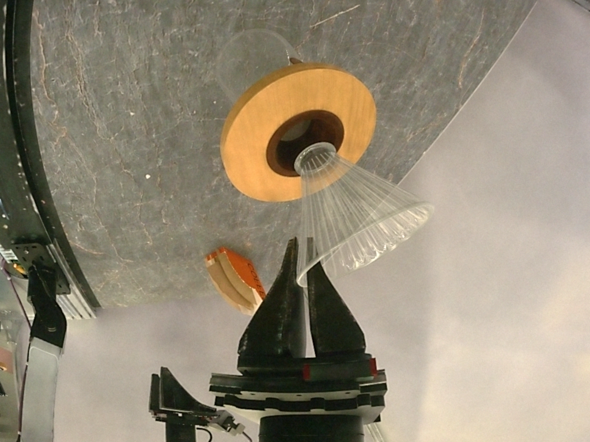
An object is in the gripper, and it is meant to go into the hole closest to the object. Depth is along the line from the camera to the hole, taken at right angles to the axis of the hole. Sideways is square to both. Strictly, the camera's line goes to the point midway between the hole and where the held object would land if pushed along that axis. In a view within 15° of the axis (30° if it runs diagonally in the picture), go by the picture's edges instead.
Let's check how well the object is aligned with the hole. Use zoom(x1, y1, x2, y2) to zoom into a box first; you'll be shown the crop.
zoom(210, 60, 410, 260)
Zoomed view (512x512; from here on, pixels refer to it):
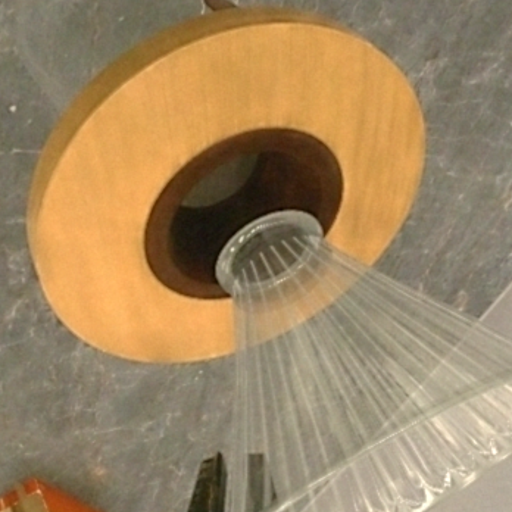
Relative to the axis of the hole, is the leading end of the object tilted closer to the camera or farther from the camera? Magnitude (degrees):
5° closer
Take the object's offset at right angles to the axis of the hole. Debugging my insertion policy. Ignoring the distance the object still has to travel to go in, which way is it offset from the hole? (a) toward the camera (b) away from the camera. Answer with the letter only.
b
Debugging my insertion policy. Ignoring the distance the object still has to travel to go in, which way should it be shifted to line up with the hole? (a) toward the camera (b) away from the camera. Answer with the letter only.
a
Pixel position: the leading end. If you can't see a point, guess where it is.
(268, 251)
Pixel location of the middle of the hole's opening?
(248, 221)
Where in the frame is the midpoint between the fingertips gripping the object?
(243, 495)
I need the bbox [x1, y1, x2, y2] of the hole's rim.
[171, 152, 321, 282]
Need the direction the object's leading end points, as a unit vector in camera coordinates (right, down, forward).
[-0.39, -0.82, 0.42]
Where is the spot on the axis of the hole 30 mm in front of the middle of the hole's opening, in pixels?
(297, 293)
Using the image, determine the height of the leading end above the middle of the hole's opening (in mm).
4.3
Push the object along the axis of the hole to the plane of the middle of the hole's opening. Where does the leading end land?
(262, 242)
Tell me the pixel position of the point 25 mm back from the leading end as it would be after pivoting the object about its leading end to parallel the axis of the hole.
(308, 311)
